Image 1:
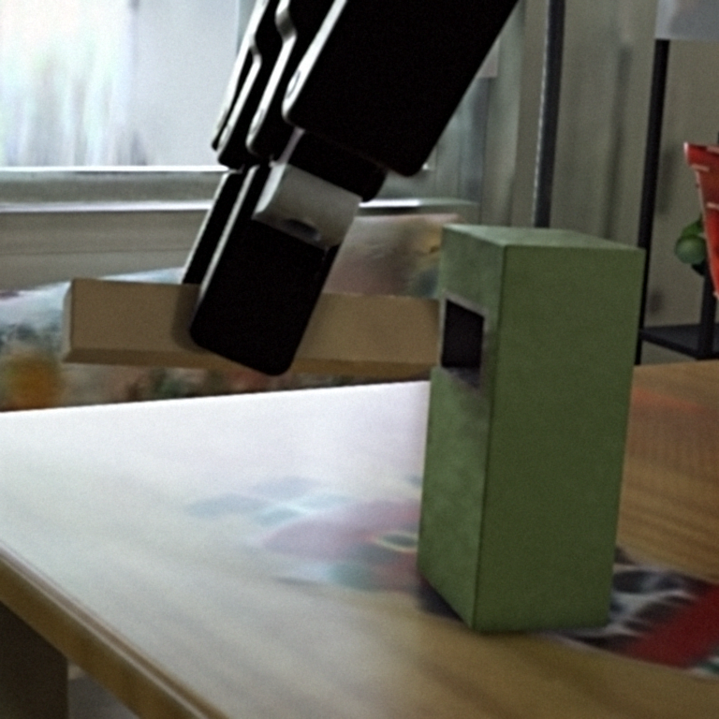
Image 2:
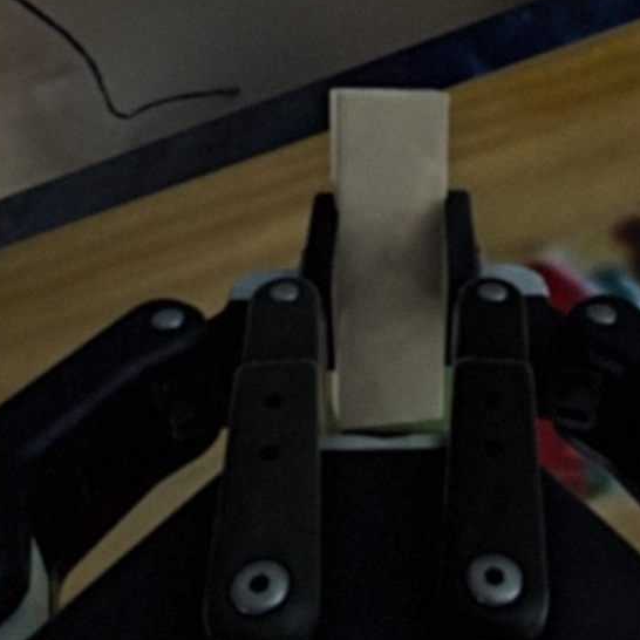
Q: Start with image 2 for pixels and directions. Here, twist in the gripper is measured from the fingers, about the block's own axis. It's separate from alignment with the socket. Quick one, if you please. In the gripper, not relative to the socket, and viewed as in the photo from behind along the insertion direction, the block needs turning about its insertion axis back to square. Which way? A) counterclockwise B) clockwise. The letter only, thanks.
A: B

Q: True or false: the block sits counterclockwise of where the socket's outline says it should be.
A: True.

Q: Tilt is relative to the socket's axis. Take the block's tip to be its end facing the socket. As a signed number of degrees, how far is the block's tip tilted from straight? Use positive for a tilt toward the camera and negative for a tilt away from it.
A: -2°

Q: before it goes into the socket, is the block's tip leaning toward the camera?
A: no
